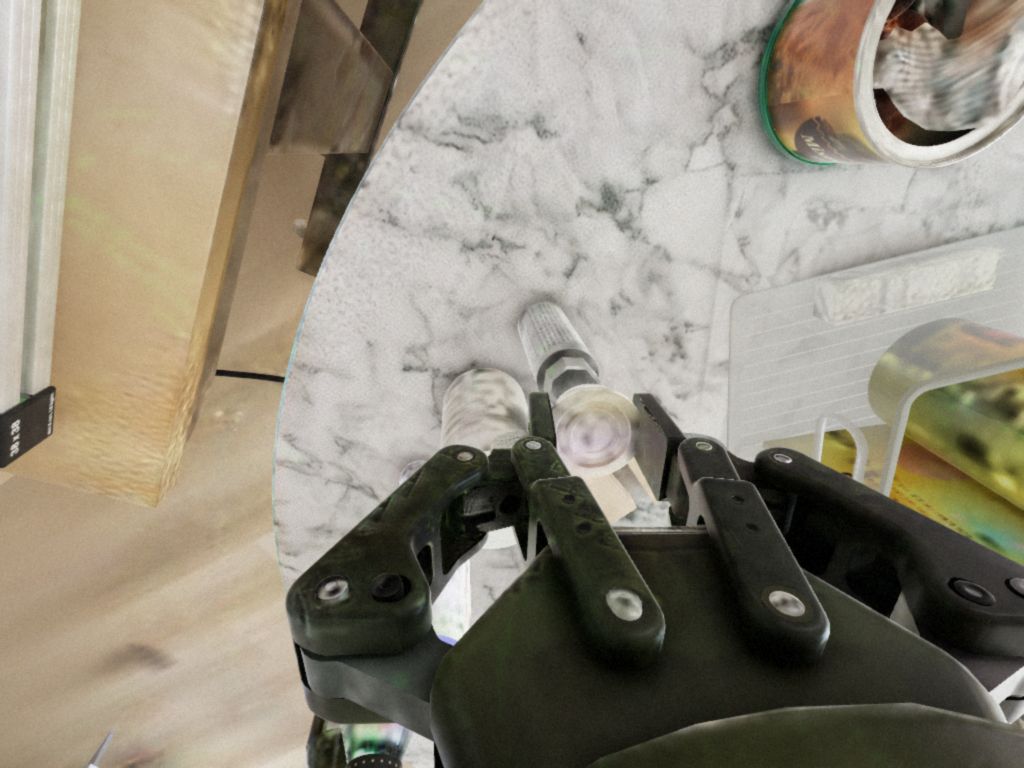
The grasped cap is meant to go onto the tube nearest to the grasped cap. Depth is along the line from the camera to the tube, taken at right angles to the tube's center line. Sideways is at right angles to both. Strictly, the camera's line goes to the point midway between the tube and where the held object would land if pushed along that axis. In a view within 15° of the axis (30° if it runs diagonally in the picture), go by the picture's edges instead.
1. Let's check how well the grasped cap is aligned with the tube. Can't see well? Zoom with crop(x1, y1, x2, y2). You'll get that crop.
crop(500, 350, 650, 500)
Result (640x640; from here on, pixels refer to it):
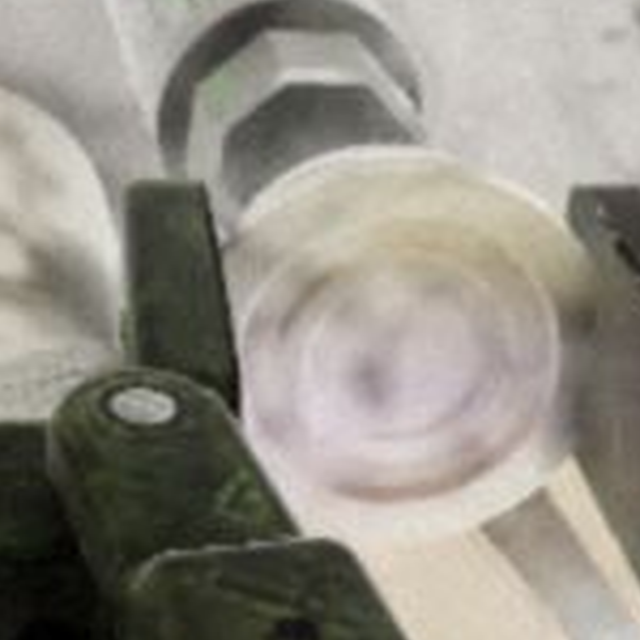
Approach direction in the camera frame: [-0.11, -0.45, 0.89]
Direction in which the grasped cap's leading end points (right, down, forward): [0.02, -0.39, 0.92]
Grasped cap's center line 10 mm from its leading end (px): (391, 347)

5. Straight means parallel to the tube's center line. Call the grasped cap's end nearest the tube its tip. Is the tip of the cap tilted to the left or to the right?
The tip is tilted to the right.

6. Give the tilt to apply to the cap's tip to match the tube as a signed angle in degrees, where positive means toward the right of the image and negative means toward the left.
-5°
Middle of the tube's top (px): (313, 169)
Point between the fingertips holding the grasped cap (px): (372, 279)
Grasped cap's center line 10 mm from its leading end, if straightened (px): (405, 354)
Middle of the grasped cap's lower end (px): (375, 291)
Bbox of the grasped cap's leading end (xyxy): [212, 142, 538, 432]

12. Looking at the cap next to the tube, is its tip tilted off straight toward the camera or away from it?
Its tip is tilted off away from the camera.

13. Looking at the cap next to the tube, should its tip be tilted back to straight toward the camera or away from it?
Its tip should be tilted back toward the camera.

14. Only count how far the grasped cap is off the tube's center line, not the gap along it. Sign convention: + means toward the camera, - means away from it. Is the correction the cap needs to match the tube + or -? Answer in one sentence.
The correction is -.

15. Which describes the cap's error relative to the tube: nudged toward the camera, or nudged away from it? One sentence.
It's nudged toward the camera.
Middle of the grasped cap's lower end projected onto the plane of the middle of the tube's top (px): (308, 156)
